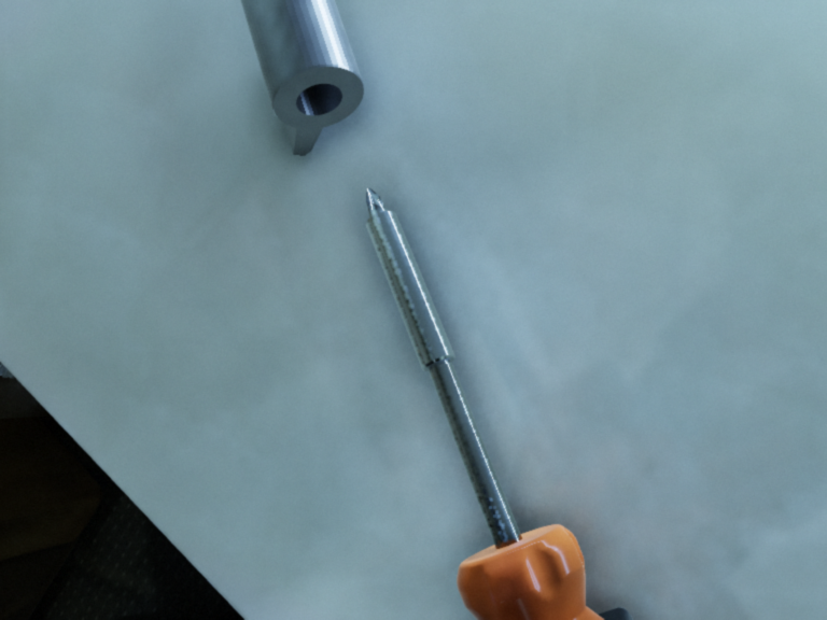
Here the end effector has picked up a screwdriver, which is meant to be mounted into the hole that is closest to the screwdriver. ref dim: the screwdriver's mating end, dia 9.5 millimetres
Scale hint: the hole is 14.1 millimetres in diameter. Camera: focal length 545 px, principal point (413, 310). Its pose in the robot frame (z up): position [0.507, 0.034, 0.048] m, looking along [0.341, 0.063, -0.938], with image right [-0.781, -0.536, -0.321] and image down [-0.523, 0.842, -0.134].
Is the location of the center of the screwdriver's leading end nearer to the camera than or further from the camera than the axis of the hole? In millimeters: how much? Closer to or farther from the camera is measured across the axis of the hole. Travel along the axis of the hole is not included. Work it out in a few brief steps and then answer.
Leading end at (368, 188), hole at (319, 100)
Gap along the axis ≈ 28.7 mm
Pushed straight in, it lands at (341, 108)
Its miss has a component of 14.5 px further from the camera
Scale that way ≈ 2.08 px/mm
Offset = 14.5 / 2.08 = 7.0 mm
=> Further, 7.0 mm

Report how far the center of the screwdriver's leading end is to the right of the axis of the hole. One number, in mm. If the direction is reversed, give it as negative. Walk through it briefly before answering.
Leading end at (368, 188), hole at (319, 100)
Gap along the axis ≈ 28.7 mm
Pushed straight in, it lands at (341, 108)
Its miss has a component of 18.6 px to the right
Scale that way ≈ 3.29 px/mm
Offset = 18.6 / 3.29 = 5.7 mm
=> 5.7

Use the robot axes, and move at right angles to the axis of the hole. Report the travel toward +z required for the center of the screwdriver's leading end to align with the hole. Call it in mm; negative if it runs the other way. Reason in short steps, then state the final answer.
Move to the right ≈ -5.7 mm, along [-0.57, -0.77, -0.29]
Move further from the camera ≈ -7.0 mm, along [0.17, 0.23, -0.96]
z: -5.7 × -0.29 + -7.0 × -0.96 = 8.4 mm
=> 8.4

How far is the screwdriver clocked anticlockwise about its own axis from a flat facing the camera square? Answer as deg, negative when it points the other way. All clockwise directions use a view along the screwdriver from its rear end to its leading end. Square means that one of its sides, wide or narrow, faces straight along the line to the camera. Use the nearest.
-1

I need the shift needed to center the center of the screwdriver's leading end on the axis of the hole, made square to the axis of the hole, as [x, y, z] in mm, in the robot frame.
[2.0, 2.7, 8.3]

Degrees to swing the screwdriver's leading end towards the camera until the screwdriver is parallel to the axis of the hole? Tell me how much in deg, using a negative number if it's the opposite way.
7

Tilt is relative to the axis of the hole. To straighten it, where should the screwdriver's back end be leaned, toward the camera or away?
It should be leaned away from the camera.

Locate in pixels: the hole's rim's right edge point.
(342, 93)

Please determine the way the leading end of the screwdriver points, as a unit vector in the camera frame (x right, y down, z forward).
[-0.34, -0.87, 0.34]

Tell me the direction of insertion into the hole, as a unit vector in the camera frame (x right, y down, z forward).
[-0.31, -0.92, 0.24]

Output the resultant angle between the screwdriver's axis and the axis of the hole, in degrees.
7 deg
